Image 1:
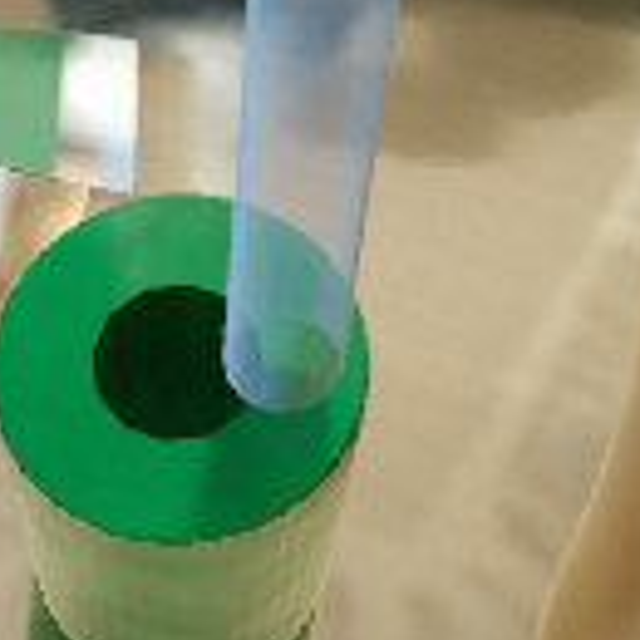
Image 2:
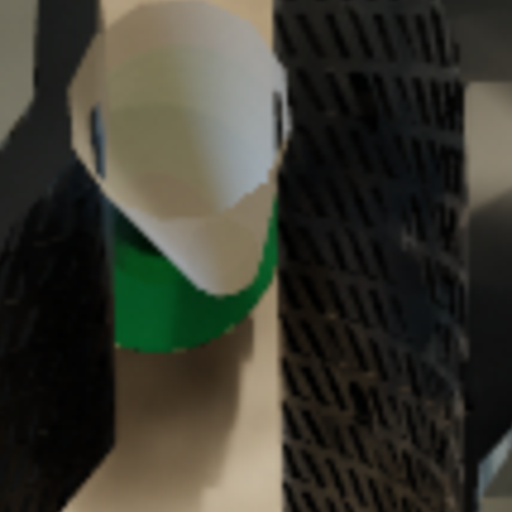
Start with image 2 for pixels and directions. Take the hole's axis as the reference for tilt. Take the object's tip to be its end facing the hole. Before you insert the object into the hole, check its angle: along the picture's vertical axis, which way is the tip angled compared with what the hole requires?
Down

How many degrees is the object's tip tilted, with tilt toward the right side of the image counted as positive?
-2°

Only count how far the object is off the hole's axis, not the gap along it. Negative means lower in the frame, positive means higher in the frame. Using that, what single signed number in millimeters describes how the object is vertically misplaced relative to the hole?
-2 mm

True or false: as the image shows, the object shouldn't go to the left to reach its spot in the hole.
False

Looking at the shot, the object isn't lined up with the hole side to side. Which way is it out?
Right
